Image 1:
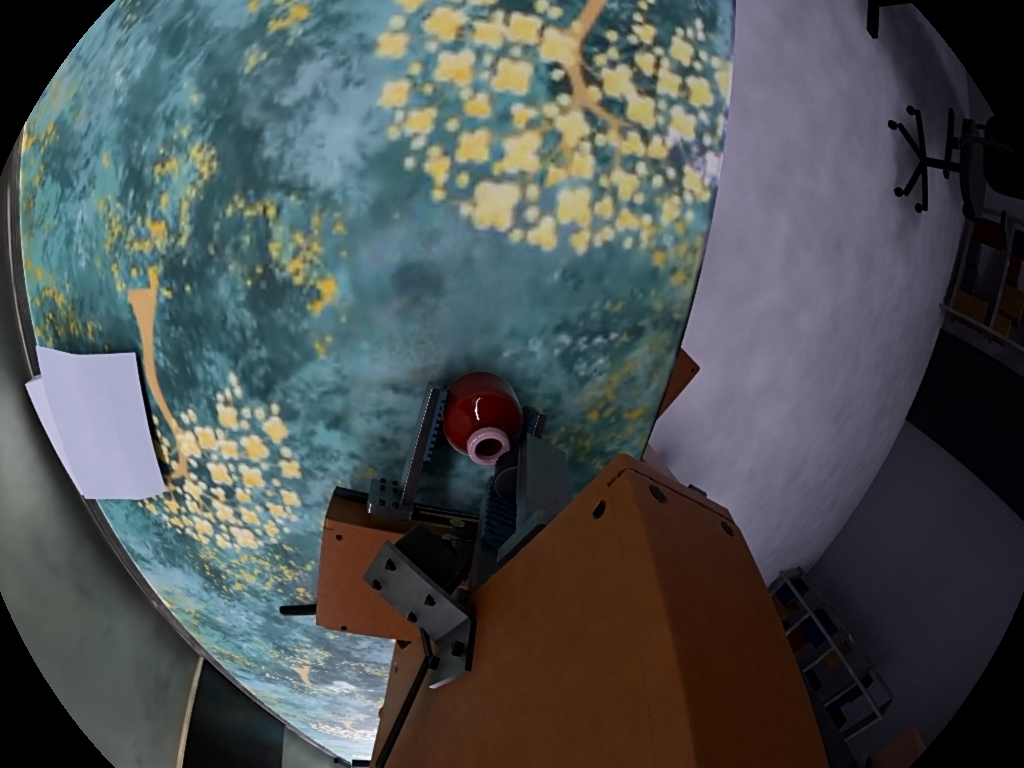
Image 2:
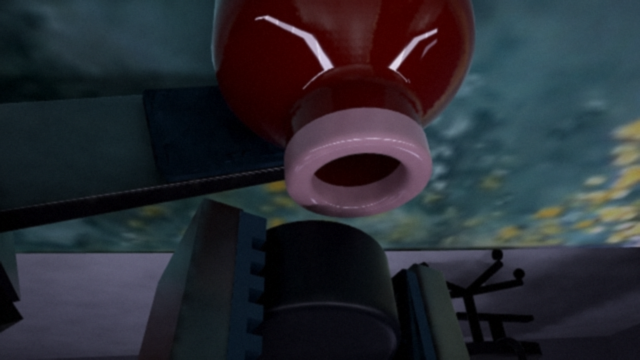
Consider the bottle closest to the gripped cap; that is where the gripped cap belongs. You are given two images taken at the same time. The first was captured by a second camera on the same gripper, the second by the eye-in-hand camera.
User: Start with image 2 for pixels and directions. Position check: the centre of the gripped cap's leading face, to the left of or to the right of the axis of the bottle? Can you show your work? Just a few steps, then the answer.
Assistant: Leading end at (309, 273), bottle at (358, 185)
Gap along the axis ≈ 7.5 mm
Pushed straight on, it lands at (307, 232)
Its miss has a component of 55.0 px to the left
Scale that way ≈ 6.26 px/mm
Offset = 55.0 / 6.26 = 8.8 mm
Final answer: Left

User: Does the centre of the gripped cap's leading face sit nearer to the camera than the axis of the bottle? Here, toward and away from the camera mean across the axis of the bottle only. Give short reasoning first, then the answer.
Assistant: Image 2: leading end at (309, 273), bottle at (358, 185)
Image 1: leading end at (519, 468), bottle at (489, 450)
Let g be the gap along the axis, d the offset away from image 2's camera, and s the offset to the right in image 2
s ≈ -8.8 mm
In image 2 it looks 13.3 mm out along the axis: 0.85 g + 0.52 d + 0.04 s = 13.3
In image 1 it looks 13.0 mm across the axis (right is positive): 0.99 d + 0.11 s = 13.0
Solving: g = 7.4 mm, d = 14.1 mm
Final answer: No

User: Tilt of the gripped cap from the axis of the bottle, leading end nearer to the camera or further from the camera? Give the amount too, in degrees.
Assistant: 16 degrees further
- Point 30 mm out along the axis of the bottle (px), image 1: (498, 489)
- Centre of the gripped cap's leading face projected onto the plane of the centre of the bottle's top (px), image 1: (516, 460)

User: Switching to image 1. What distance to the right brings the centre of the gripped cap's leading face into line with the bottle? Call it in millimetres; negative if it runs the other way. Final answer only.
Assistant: -12.5
